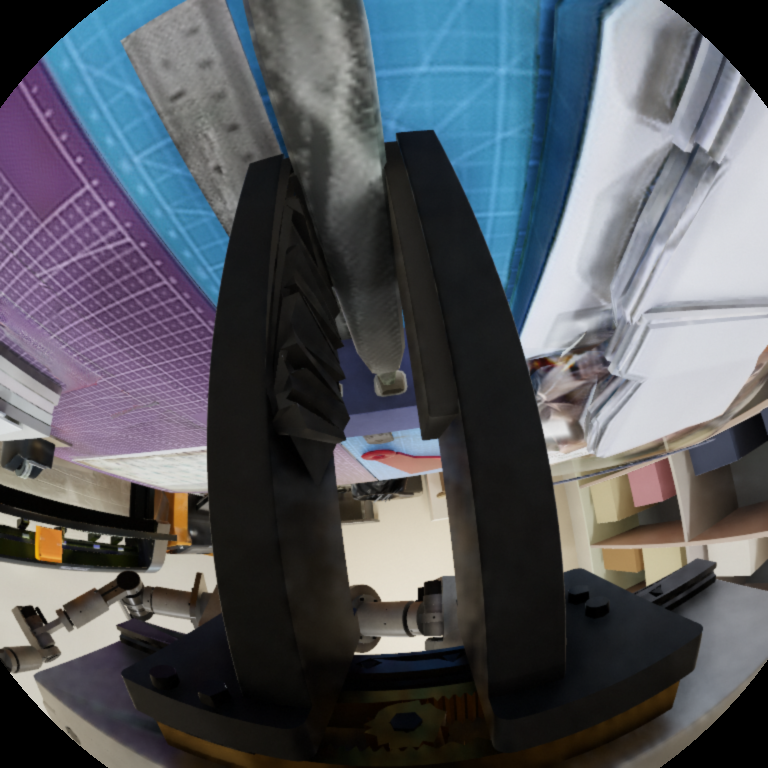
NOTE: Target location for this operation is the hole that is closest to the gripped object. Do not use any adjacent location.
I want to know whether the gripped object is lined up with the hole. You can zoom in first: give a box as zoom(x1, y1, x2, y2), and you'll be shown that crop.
zoom(300, 310, 470, 480)
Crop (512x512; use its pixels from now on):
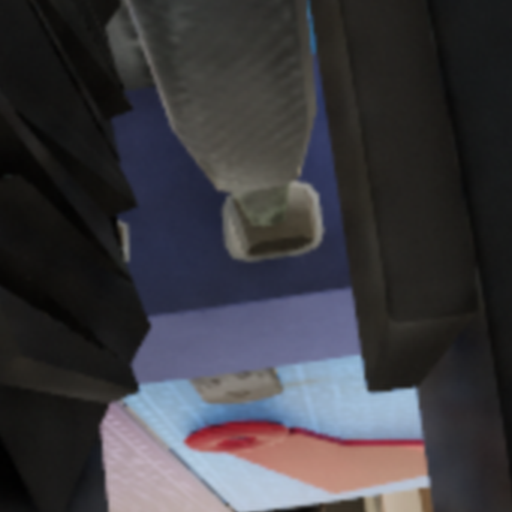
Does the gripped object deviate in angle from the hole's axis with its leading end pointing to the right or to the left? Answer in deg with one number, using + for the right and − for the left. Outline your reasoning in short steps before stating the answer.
Leading end at (268, 222)
30 mm back along its center line: (239, 94)
If it were straight, that would be at (231, 90)
The difference has a component of 7.4 px to the right
At about 10.52 px/mm, that's 7.4 / 10.52 = 0.7 mm
Its back end leans asin(0.7 / 30) = 1° that way, so its leading end points to the left
Final answer: -1
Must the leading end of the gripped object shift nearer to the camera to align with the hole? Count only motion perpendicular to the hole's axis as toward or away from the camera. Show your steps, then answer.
Leading end at (268, 222), hole at (272, 220)
Gap along the axis ≈ 16.7 mm
Pushed straight in, it lands at (283, 273)
Its miss has a component of 53.9 px nearer to the camera
Scale that way ≈ 6.54 px/mm
Offset = 53.9 / 6.54 = 8.2 mm
Final answer: no
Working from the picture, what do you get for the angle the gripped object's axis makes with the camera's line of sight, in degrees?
25
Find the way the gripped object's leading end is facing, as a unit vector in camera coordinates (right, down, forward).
[0.11, 0.41, 0.91]
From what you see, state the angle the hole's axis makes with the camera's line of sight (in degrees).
26
